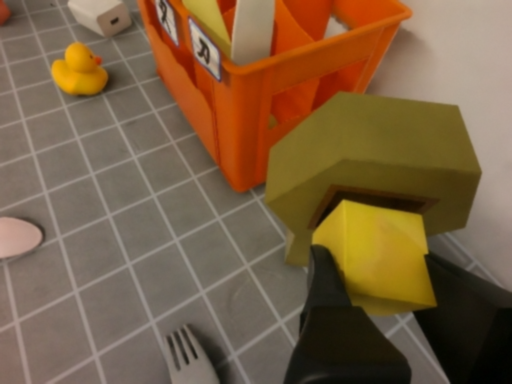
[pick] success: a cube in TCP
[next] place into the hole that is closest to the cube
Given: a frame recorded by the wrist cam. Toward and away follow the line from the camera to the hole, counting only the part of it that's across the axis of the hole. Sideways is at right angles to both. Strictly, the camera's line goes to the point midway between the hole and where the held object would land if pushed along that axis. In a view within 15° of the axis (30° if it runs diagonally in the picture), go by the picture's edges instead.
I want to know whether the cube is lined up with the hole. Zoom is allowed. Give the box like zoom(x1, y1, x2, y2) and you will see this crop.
zoom(260, 140, 500, 380)
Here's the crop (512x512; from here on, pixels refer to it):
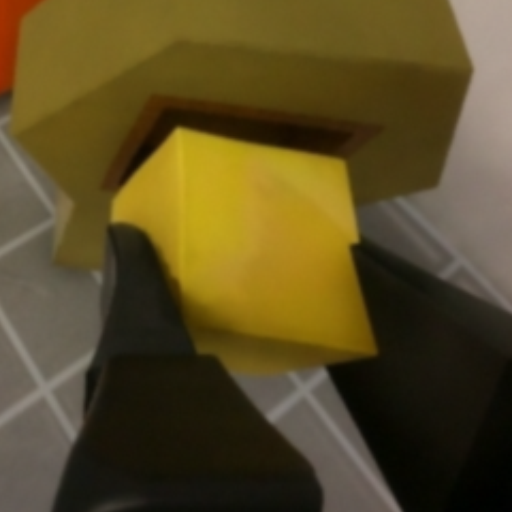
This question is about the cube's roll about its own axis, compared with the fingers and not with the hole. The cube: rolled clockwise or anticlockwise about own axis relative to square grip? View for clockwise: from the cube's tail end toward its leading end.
Clockwise
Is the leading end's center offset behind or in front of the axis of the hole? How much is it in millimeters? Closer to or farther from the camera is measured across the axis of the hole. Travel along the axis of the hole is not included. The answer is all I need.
In front, 8.4 mm
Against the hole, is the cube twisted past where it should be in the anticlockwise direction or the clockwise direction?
clockwise
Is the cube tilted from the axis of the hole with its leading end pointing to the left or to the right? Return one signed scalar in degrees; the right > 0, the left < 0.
-0.2
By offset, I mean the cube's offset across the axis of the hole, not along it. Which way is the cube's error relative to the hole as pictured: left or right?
Left
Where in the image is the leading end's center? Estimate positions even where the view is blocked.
(217, 178)
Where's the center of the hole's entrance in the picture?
(223, 162)
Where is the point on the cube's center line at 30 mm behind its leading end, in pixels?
(231, 326)
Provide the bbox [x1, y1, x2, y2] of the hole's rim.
[115, 106, 364, 204]
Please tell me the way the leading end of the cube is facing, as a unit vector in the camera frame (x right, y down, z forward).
[0.11, -0.86, 0.51]
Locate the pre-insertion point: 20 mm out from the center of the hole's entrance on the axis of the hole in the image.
(231, 248)
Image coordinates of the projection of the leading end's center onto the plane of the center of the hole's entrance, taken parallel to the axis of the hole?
(214, 146)
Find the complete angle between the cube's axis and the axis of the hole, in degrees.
0.7°
